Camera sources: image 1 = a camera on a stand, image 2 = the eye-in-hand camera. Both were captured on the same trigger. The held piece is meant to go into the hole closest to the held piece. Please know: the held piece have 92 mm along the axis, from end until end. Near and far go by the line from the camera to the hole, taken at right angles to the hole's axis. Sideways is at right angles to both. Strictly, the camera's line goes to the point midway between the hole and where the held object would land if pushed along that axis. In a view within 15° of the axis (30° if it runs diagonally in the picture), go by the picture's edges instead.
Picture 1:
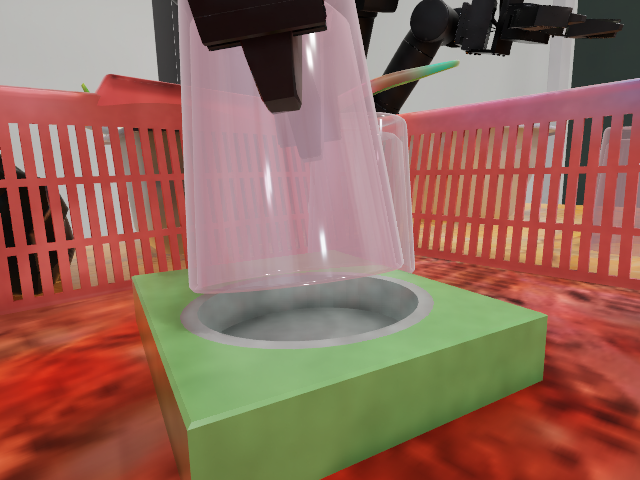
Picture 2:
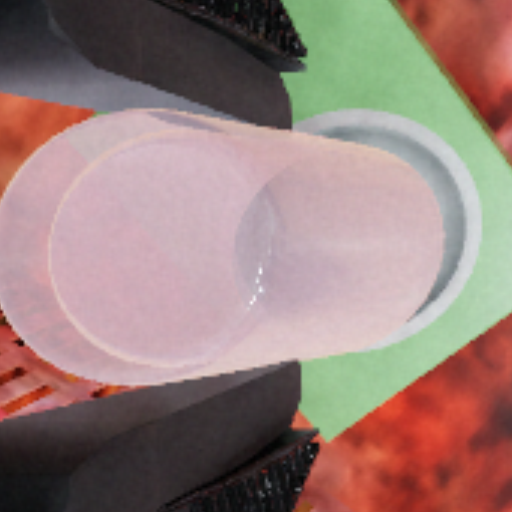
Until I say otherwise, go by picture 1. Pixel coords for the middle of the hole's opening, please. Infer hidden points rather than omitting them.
[311, 299]
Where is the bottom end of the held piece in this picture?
[301, 277]
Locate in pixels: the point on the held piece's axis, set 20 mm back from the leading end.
[294, 213]
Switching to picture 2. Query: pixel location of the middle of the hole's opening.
[351, 234]
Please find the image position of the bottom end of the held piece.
[335, 249]
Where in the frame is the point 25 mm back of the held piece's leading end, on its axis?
[296, 250]
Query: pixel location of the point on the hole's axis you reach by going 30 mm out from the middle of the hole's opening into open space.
[320, 253]
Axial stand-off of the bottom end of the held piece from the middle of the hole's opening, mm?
8 mm
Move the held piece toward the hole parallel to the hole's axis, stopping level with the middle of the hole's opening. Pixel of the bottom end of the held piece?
[343, 245]
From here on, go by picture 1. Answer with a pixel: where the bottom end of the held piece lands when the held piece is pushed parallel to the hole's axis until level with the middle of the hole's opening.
[302, 302]
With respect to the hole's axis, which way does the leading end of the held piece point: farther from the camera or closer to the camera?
Closer
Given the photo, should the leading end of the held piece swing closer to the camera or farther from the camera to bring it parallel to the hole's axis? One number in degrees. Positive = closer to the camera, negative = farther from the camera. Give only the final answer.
-11
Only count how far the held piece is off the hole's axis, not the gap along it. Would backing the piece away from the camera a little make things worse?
No
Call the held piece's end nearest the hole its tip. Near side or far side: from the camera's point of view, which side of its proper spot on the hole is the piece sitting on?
Near side
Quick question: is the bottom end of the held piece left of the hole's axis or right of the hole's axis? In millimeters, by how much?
3 mm left
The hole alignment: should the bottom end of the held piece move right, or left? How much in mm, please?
3 mm right
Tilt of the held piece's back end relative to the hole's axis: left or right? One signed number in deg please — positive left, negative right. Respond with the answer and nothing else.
5
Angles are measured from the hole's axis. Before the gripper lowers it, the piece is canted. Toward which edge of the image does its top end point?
Left
